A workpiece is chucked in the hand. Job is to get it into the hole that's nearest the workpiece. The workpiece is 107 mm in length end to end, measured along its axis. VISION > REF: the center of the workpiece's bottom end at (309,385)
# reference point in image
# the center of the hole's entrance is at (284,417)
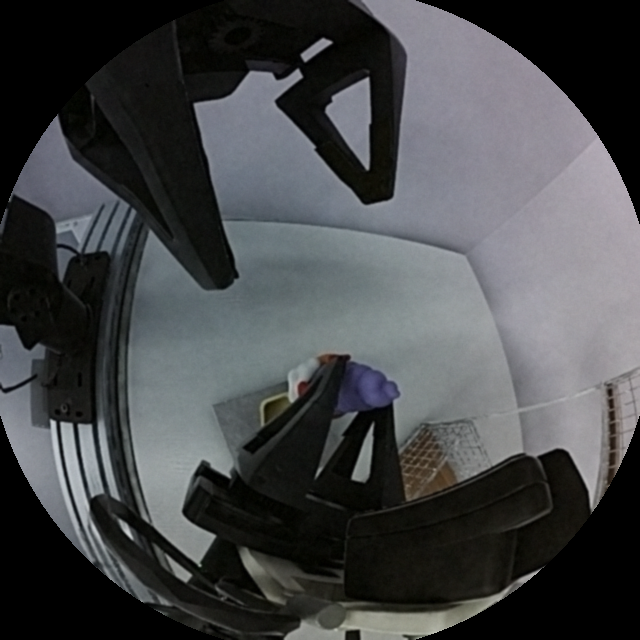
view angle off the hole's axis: 11 degrees
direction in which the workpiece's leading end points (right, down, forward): [-0.35, 0.26, 0.90]
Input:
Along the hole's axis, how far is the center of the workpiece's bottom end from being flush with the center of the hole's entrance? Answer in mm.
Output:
Hard to tell from nearly end-on: about 23 to 46 mm. A look from the side would settle it.
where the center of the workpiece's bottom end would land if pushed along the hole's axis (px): (301,389)
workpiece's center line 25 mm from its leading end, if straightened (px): (318,381)
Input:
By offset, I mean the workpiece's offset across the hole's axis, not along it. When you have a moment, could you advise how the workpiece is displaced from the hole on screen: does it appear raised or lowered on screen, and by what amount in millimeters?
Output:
Raised, 28.8 mm
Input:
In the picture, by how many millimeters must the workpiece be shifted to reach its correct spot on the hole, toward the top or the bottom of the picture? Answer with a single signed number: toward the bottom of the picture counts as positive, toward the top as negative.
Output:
+28.8 mm
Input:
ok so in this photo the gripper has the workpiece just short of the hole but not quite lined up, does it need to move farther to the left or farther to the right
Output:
farther to the left
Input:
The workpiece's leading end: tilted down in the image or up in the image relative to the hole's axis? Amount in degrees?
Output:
8 degrees up
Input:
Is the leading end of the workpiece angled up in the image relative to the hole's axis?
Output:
yes
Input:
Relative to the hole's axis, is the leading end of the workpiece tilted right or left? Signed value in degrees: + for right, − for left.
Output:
-1
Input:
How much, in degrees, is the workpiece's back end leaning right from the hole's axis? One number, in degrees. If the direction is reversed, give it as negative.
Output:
1
